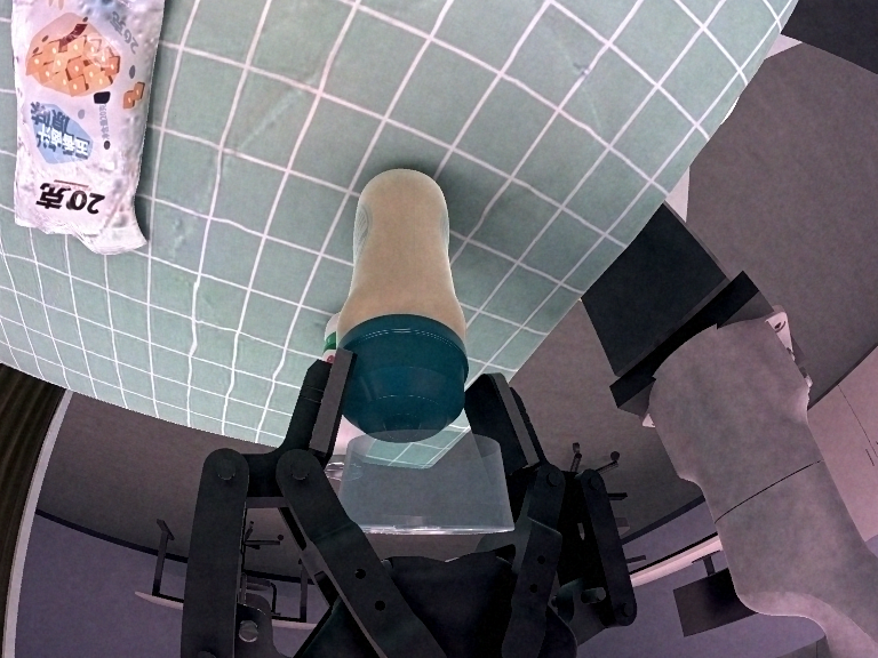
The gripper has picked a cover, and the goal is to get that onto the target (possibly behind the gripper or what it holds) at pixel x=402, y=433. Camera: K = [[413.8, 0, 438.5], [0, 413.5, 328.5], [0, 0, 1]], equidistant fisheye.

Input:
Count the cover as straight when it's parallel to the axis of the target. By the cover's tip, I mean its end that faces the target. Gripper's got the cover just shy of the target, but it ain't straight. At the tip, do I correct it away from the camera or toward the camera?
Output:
Away
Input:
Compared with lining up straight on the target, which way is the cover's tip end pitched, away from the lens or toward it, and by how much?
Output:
Toward the lens, 14.7°
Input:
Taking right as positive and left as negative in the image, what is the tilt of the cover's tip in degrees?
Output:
3.6°
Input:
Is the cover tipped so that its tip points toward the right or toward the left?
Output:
Its tip points toward the right.
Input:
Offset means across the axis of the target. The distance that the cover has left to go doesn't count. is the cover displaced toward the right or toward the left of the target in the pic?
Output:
toward the right
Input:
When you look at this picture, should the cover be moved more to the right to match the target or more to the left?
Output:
left
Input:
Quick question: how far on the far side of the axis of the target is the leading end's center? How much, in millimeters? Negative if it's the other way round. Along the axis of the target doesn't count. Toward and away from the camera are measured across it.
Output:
0.1
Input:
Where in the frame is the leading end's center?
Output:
(423,449)
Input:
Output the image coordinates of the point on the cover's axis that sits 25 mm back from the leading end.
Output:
(423,528)
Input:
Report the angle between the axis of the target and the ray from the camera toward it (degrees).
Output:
60.0 deg
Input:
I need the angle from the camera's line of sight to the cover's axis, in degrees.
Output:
77.1 deg
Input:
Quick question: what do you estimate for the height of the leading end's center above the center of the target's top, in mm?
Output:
6.4 mm
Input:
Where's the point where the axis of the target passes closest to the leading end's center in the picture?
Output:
(403,450)
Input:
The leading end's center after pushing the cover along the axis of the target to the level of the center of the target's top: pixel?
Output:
(422,432)
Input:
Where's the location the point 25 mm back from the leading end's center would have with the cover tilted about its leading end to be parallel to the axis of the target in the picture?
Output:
(428,524)
